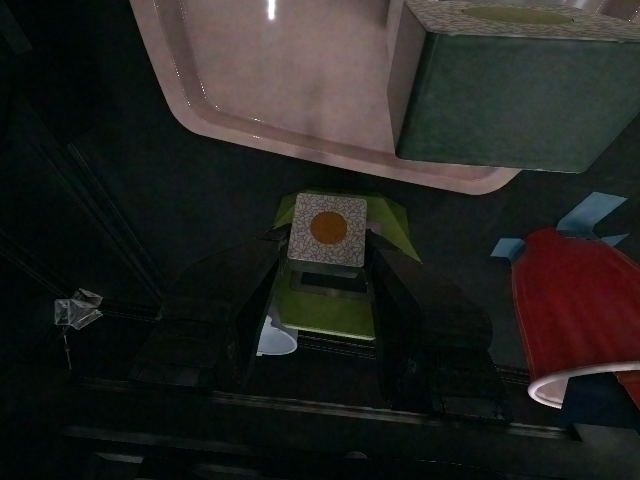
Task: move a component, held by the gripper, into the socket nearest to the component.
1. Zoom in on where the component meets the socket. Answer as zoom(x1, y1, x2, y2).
zoom(250, 150, 420, 320)
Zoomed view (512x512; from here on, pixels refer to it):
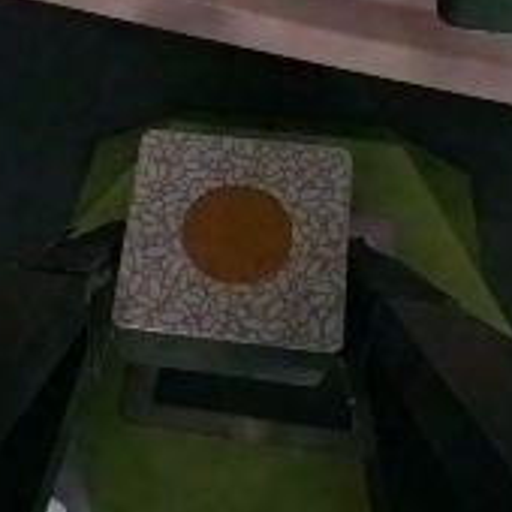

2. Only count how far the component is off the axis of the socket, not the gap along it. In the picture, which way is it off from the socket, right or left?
left

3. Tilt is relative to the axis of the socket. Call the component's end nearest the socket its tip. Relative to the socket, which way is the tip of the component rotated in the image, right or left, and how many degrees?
Left, 4 degrees

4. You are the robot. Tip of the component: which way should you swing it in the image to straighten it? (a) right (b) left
a

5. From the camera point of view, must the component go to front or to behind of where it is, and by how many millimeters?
To front, 3.7 mm

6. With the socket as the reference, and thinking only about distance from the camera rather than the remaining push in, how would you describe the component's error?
Further from the camera than the target

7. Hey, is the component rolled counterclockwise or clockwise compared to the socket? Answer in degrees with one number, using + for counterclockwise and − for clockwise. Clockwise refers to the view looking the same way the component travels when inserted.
2

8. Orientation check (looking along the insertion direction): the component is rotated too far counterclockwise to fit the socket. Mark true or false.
True

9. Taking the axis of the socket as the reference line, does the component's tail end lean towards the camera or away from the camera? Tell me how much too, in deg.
towards, 1 degree

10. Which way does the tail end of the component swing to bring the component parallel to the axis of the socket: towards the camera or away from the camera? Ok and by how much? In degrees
away, 1 degree

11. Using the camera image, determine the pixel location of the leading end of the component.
(230, 280)

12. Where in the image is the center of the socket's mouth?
(263, 314)

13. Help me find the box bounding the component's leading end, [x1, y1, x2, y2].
[119, 183, 331, 387]

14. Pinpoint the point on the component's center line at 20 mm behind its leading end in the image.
(236, 235)

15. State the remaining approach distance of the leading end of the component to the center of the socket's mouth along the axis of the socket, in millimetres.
8.4 mm

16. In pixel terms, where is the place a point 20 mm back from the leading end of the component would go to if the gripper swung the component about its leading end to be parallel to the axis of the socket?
(229, 233)
